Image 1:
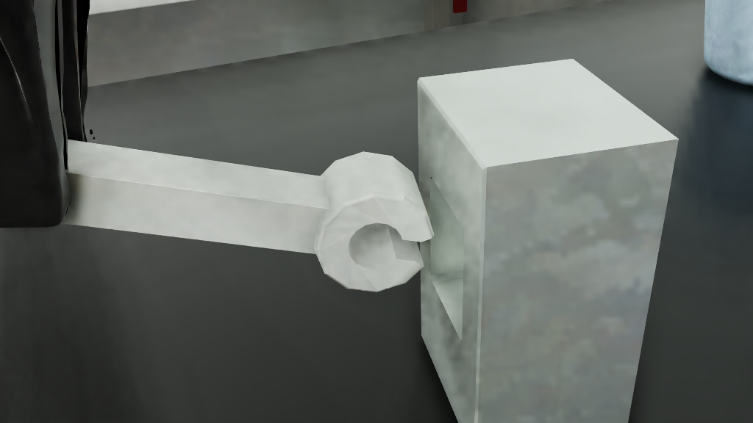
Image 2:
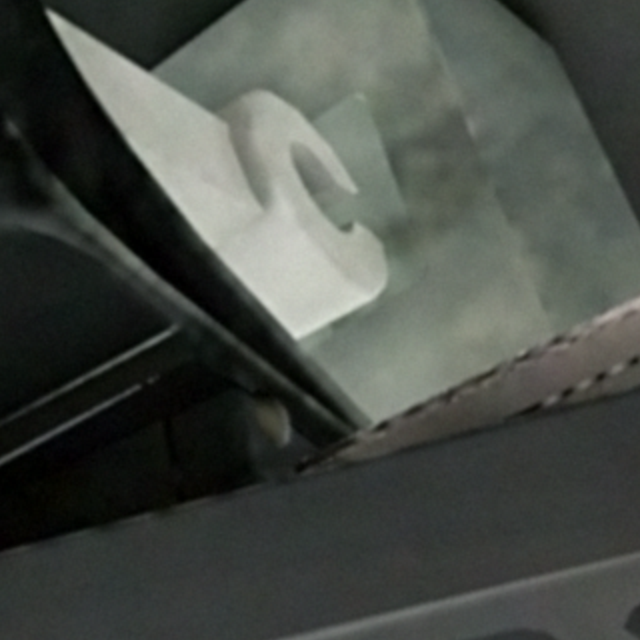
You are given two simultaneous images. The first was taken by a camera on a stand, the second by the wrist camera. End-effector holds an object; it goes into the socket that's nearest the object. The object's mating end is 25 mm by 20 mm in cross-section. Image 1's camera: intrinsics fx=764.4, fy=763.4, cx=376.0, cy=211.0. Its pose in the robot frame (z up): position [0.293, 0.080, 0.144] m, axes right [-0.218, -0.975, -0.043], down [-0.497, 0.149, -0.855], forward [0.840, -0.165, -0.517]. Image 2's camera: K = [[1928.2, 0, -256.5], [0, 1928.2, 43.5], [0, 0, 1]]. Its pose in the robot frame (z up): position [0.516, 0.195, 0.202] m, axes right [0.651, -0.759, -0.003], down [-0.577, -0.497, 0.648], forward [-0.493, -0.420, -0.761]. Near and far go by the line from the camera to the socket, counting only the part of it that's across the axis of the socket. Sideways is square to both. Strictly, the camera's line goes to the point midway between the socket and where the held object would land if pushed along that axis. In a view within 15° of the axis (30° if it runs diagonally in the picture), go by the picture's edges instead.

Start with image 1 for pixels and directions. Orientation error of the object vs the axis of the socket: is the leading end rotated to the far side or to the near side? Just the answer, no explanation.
far side
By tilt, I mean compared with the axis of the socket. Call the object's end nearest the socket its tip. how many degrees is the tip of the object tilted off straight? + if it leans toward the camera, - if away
-5°
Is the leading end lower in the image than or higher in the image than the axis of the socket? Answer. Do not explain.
higher
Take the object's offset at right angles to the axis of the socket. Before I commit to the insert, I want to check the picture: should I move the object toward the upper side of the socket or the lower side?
Move it toward the lower side in the picture.
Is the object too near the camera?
Yes
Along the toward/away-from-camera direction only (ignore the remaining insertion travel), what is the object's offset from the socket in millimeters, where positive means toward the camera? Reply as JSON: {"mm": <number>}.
{"mm": 4}
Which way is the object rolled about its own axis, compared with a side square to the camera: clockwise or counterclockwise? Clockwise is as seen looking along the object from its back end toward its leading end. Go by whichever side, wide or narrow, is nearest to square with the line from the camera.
clockwise
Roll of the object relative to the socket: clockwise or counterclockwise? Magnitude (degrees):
clockwise, 1 degree
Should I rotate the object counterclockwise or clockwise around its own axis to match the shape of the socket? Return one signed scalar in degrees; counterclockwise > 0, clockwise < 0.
1
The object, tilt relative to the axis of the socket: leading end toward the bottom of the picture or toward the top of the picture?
down
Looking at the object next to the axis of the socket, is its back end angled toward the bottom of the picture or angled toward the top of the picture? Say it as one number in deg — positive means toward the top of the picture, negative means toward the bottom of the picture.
16
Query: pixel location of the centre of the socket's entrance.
(445, 257)
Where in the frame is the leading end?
(421, 228)
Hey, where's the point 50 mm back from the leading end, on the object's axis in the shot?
(196, 198)
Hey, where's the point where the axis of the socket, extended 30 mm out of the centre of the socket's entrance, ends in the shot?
(318, 278)
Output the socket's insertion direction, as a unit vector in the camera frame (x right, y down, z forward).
[0.98, -0.15, 0.16]
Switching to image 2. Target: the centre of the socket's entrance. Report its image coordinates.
(304, 234)
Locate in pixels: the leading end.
(297, 262)
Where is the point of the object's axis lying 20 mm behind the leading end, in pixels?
(206, 210)
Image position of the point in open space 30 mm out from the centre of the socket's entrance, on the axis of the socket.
(134, 112)
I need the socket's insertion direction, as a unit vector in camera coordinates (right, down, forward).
[0.76, 0.50, 0.42]
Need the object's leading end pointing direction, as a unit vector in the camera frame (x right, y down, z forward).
[0.67, 0.35, 0.65]
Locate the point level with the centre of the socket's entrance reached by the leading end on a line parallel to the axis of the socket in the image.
(327, 283)
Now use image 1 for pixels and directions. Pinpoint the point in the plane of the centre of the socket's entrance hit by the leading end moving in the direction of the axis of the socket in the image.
(444, 224)
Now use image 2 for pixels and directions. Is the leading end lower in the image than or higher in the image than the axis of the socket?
lower
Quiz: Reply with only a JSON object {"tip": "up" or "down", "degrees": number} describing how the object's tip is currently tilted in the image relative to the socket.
{"tip": "up", "degrees": 3}
